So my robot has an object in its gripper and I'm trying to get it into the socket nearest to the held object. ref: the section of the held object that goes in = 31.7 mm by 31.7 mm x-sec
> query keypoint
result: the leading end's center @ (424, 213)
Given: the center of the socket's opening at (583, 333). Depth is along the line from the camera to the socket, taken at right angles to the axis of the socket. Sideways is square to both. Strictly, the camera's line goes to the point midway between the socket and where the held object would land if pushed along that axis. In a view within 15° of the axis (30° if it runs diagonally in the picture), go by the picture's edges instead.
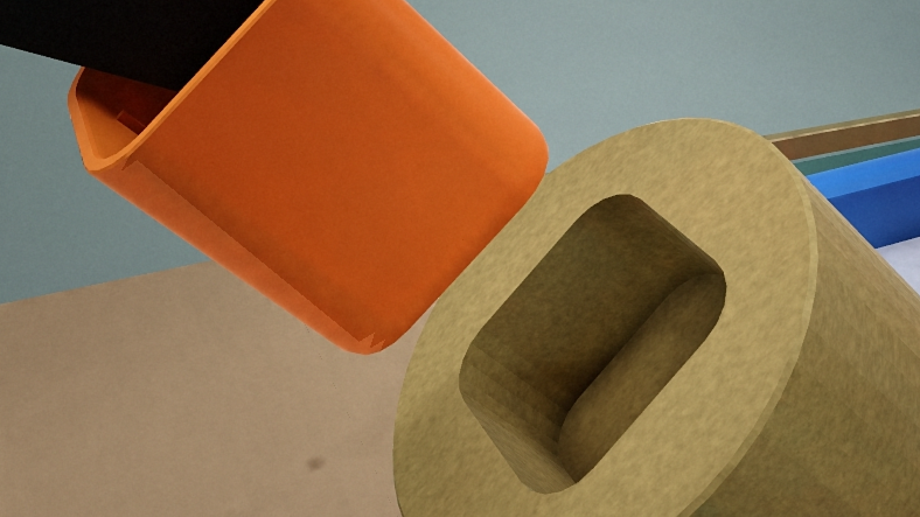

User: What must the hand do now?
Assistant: It's lined up and straight, so slide it straight in.
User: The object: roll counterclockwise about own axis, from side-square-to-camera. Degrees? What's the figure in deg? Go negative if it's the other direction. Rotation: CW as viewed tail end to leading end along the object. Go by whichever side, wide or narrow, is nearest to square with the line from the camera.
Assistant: -6
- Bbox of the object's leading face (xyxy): [298, 70, 573, 383]
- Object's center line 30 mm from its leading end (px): (222, 47)
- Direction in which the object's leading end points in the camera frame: [0.61, 0.57, 0.55]
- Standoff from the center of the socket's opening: 29.1 mm
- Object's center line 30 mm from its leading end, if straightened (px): (219, 53)
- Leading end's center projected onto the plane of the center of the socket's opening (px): (584, 337)
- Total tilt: 2°
